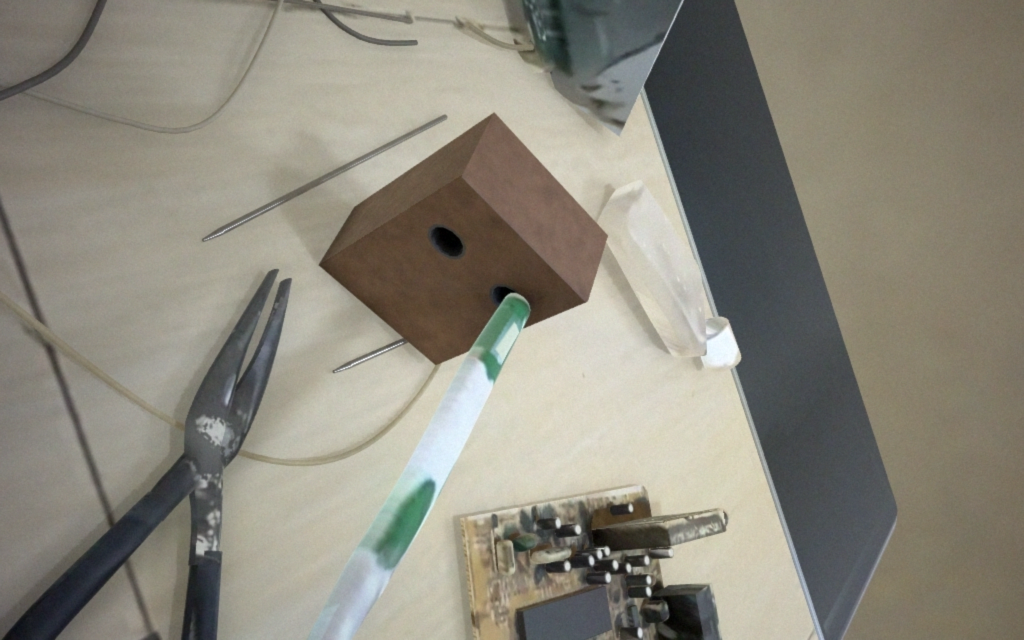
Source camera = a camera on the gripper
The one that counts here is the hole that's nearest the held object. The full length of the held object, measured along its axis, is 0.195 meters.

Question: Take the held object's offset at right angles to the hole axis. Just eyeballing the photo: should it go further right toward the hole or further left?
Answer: It should go further left.

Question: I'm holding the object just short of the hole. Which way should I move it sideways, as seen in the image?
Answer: Left.

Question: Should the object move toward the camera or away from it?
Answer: away

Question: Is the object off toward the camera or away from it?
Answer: toward

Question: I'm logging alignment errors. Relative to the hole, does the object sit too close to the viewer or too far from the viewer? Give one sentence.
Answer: It sits too close to the viewer.

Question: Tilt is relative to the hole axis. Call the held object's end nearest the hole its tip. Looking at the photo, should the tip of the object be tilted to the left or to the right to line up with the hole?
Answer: To the left.

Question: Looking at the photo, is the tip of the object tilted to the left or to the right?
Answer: To the right.

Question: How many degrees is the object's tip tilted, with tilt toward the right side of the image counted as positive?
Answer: 6°

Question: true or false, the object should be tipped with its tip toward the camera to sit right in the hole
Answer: true

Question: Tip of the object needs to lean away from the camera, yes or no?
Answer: No

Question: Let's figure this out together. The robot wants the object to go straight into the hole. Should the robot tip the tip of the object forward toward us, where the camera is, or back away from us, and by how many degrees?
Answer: Forward toward us, 10 degrees.
